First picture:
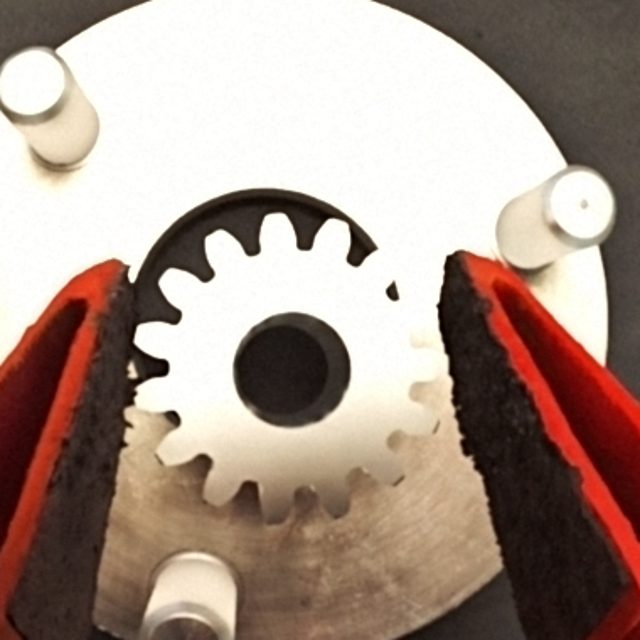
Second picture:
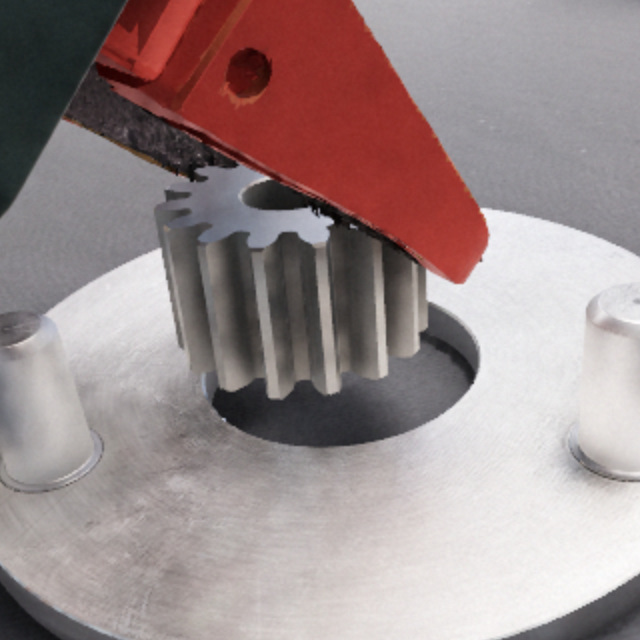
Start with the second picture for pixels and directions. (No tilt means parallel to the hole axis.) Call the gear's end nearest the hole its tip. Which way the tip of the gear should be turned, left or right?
It should be turned to the right.

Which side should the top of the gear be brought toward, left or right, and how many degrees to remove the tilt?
Left, 2°

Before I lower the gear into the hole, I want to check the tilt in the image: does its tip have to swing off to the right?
Yes

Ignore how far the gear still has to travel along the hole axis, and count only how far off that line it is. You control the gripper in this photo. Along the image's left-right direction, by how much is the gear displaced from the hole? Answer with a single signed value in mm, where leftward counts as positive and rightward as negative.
+5.9 mm

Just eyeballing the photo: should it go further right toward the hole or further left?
It should go further right.

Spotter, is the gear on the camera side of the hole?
Yes
